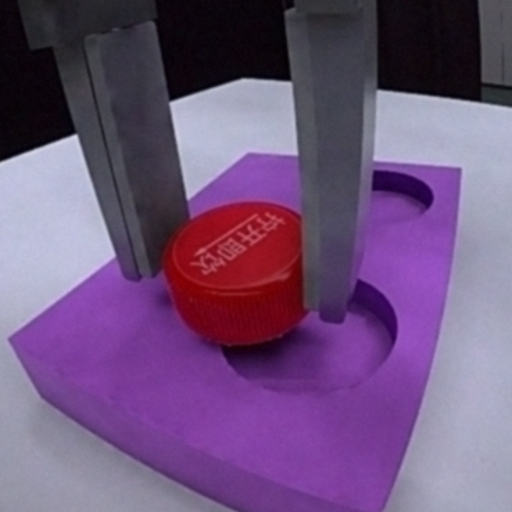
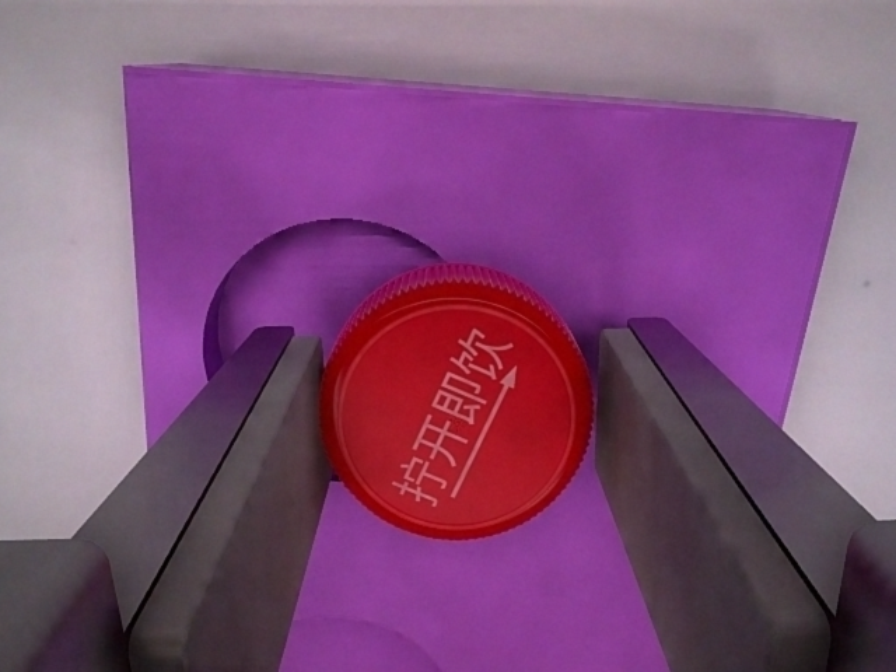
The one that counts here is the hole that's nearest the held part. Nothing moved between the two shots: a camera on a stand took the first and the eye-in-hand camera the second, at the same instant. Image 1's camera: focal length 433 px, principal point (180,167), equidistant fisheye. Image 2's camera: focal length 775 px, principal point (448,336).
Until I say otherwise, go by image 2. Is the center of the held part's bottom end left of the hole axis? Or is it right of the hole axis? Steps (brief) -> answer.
Leading end at (454,385), hole at (345,358)
Gap along the axis ≈ 5.1 mm
Pushed straight in, it lands at (453,368)
Its miss has a component of 107.8 px right
Scale that way ≈ 7.97 px/mm
Offset = 107.8 / 7.97 = 13.5 mm
Answer: right

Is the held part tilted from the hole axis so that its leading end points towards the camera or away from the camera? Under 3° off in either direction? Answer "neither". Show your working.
If it were straight, the held part would be seen about 24° from end-on
It's seen about 17° from end-on
Its back end leans 24 - 17 = 7° towards the camera, so its leading end points away from the camera
Answer: away

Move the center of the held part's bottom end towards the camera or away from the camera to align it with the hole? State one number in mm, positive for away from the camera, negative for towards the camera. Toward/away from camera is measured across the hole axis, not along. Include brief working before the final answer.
Image 2: leading end at (454,385), hole at (345,358)
Image 1: leading end at (246,288), hole at (308,323)
Let g be the gap along the axis, d the offset away from image 2's camera, and s the offset to the right in image 2
s ≈ 13.5 mm
In image 2 it looks -0.1 mm out along the axis: 0.38 g + 0.91 d - 0.17 s = -0.1
In image 1 it looks 7.7 mm out along the axis: 0.72 g + 0.63 d + 0.28 s = 7.7
Solving: g = 5.3 mm, d = 0.2 mm
Answer: -0.2

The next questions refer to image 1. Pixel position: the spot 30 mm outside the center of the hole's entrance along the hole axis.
(301,185)

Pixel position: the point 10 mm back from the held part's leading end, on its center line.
(239,251)

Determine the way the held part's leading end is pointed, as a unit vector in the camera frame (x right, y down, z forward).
[0.22, 0.87, 0.45]

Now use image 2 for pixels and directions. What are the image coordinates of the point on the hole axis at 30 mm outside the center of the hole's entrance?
(314,483)

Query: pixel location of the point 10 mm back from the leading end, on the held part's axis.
(456,412)

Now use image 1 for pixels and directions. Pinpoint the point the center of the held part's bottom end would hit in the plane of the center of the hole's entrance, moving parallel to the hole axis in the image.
(249,307)

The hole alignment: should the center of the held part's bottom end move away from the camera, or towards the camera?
towards

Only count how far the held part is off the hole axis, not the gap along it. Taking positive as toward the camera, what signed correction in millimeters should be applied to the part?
+6.9 mm
